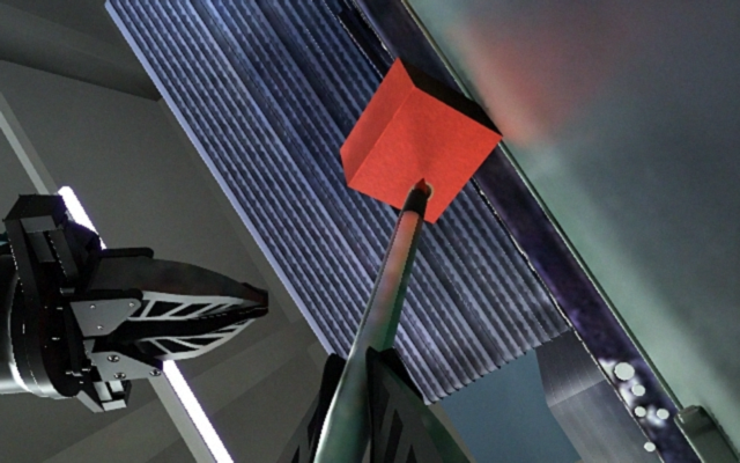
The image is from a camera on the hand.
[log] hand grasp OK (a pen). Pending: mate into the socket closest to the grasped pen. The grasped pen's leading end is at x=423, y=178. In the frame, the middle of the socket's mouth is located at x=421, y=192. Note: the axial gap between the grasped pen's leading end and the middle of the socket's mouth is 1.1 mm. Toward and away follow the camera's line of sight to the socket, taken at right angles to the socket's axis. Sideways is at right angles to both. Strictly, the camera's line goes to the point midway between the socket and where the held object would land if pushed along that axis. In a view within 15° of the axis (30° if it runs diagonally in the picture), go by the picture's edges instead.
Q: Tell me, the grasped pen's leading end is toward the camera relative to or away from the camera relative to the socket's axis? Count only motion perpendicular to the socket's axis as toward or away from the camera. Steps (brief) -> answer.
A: Leading end at x=423, y=178, socket at x=421, y=192
Gap along the axis ≈ 1.1 mm
Pushed straight in, it lands at x=422, y=177
Its miss has a component of 13.4 px toward the camera
Scale that way ≈ 1.57 px/mm
Offset = 13.4 / 1.57 = 8.5 mm
Final answer: Toward

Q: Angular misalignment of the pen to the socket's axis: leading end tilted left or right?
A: Right

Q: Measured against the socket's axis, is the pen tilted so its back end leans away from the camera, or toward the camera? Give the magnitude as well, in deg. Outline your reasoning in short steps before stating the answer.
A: Leading end at x=423, y=178
50 mm back along its center line: x=411, y=218
If it were straight, that would be at x=450, y=240
The difference has a component of 28.7 px toward the camera
At about 1.78 px/mm, that's 28.7 / 1.78 = 16.1 mm
Its back end leans asin(16.1 / 50) = 19° that way, so its leading end points away from the camera
Final answer: Toward, 19 degrees
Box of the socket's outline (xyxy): [410, 183, 431, 201]
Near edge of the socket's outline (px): x=417, y=184
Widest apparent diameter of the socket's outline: 21 px
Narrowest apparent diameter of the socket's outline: 17 px
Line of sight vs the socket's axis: 37 degrees
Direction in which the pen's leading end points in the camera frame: [0.19, -0.43, 0.88]
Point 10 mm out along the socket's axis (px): x=425, y=203
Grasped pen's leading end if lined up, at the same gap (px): x=421, y=194
